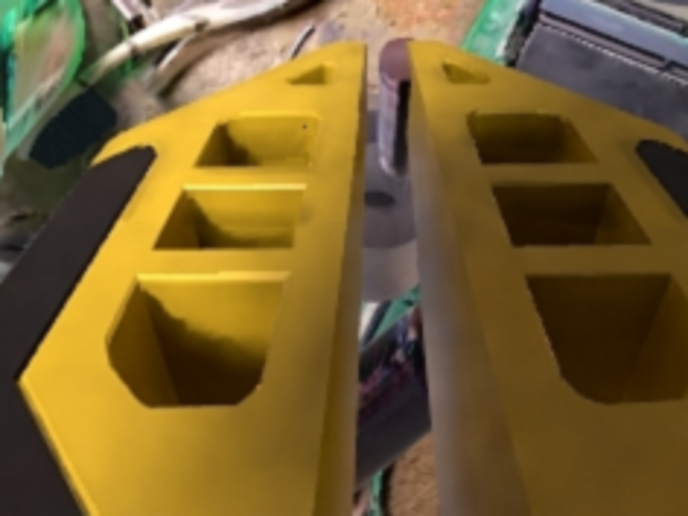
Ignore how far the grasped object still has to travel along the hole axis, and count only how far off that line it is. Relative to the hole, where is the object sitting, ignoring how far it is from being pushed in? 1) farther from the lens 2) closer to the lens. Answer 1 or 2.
2
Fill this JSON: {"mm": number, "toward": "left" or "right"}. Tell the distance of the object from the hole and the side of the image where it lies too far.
{"mm": 3.4, "toward": "right"}
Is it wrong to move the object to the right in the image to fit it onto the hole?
Yes
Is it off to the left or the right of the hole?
right
